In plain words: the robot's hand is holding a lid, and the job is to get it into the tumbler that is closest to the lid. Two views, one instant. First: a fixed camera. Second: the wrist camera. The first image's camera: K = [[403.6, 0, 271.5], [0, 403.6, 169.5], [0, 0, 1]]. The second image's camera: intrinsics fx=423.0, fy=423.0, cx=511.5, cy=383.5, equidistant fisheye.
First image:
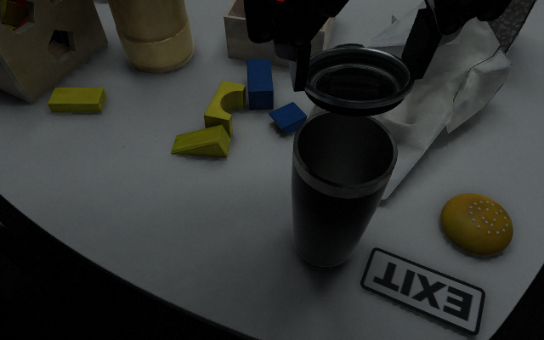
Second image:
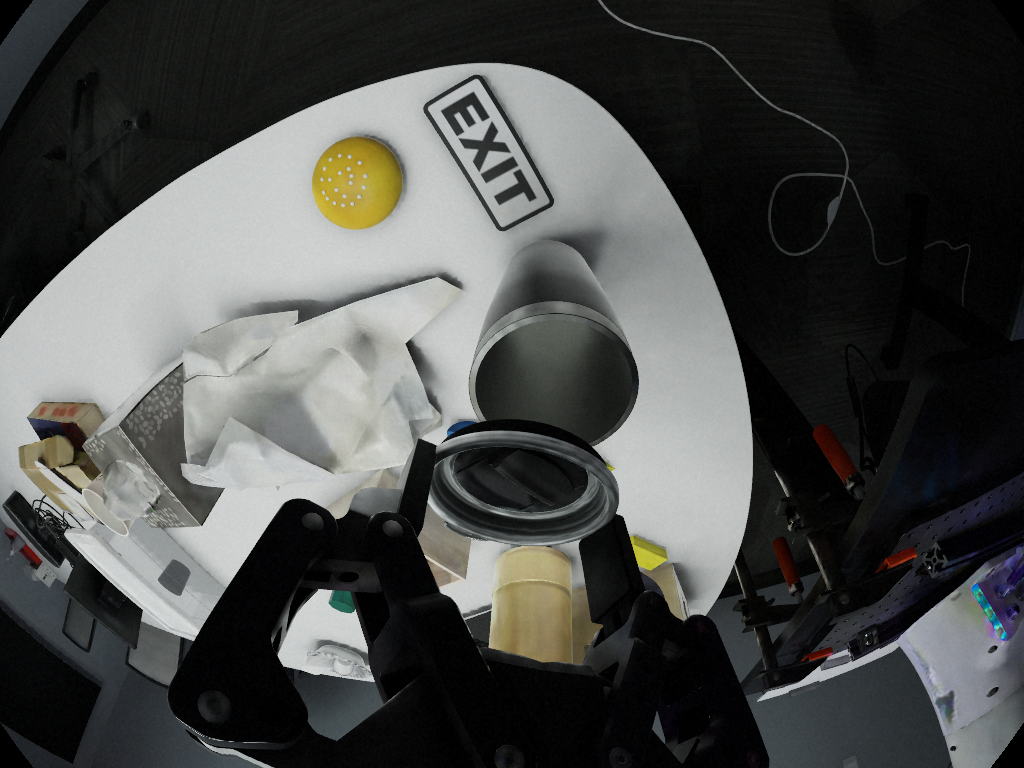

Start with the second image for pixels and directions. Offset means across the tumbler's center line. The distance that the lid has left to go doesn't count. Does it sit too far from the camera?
Yes.
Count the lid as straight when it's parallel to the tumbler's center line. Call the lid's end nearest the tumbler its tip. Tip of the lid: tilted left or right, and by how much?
Right by 5°
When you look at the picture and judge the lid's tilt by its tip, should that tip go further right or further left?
The tip should go further left.
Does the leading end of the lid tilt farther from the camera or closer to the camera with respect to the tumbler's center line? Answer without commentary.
closer
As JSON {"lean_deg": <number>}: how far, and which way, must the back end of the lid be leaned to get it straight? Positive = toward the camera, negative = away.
{"lean_deg": 10}
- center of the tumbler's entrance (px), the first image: (345, 145)
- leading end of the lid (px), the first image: (354, 88)
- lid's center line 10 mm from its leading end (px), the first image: (355, 74)
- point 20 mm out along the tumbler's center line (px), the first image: (349, 125)
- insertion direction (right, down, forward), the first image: [0.00, 0.60, 0.80]
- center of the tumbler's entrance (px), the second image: (554, 392)
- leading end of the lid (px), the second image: (520, 475)
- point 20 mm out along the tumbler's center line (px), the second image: (555, 422)
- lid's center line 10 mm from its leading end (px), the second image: (517, 499)
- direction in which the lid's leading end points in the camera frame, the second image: [0.13, -0.68, 0.72]
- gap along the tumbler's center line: 35.3 mm
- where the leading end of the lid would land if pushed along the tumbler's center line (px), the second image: (523, 416)
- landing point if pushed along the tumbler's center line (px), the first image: (345, 126)
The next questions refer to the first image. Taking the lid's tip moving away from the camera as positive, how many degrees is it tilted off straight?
-10°
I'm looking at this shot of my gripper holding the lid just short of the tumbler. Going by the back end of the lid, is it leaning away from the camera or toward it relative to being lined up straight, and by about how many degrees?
Away from the camera, 10°
